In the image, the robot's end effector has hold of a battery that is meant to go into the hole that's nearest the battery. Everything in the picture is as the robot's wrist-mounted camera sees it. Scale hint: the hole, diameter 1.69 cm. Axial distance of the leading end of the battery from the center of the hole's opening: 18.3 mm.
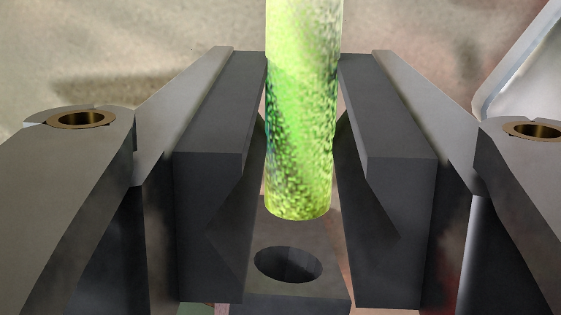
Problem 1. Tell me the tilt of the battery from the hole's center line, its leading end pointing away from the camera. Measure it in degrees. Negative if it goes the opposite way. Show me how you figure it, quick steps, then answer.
Leading end at (297, 205)
30 mm back along its center line: (301, 75)
If it were straight, that would be at (319, 74)
The difference has a component of 2.5 px nearer to the camera
At about 1.01 px/mm, that's 2.5 / 1.01 = 2.5 mm
Its back end leans asin(2.5 / 30) = 5° that way, so its leading end points further from the camera
Final answer: 5

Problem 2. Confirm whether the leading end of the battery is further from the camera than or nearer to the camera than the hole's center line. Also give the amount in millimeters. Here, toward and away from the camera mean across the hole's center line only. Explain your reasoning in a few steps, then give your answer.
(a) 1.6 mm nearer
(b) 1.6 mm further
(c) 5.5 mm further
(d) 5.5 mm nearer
Leading end at (297, 205), hole at (288, 263)
Gap along the axis ≈ 18.3 mm
Pushed straight in, it lands at (285, 275)
Its miss has a component of 12.0 px nearer to the camera
Scale that way ≈ 2.2 px/mm
Offset = 12.0 / 2.2 = 5.5 mm
Final answer: d

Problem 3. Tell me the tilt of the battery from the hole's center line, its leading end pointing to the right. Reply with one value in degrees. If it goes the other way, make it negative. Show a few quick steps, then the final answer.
Leading end at (297, 205)
30 mm back along its center line: (301, 75)
If it were straight, that would be at (319, 74)
The difference has a component of 17.0 px to the left
At about 4.92 px/mm, that's 17.0 / 4.92 = 3.5 mm
Its back end leans asin(3.5 / 30) = 7° that way, so its leading end points to the right
Final answer: 7

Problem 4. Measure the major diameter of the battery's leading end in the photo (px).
66 px

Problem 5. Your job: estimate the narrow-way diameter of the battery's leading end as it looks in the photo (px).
32 px

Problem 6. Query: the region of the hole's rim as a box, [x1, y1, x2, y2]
[253, 245, 323, 283]

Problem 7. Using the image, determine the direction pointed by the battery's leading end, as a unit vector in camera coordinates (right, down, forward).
[-0.02, 0.91, 0.42]

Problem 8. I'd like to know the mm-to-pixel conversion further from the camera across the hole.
2.1
